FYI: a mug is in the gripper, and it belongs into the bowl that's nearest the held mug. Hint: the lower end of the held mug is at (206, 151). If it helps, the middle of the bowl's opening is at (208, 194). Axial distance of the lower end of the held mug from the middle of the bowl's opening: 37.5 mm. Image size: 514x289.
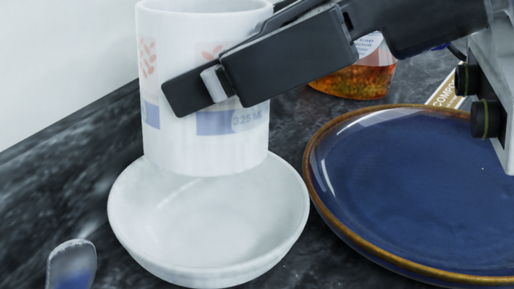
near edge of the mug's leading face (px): (206, 178)
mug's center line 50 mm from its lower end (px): (205, 78)
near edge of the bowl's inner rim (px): (210, 266)
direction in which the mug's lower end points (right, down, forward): [-0.01, 0.91, 0.41]
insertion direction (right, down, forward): [-0.01, 0.80, 0.60]
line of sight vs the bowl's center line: 50°
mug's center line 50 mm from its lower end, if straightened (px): (204, 85)
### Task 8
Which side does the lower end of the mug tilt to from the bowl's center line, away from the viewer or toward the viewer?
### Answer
toward
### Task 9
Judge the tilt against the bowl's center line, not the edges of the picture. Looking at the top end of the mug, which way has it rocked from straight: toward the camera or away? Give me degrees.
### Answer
Away from the camera, 13°
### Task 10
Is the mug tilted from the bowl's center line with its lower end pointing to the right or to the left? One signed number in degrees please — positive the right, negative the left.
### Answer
-1
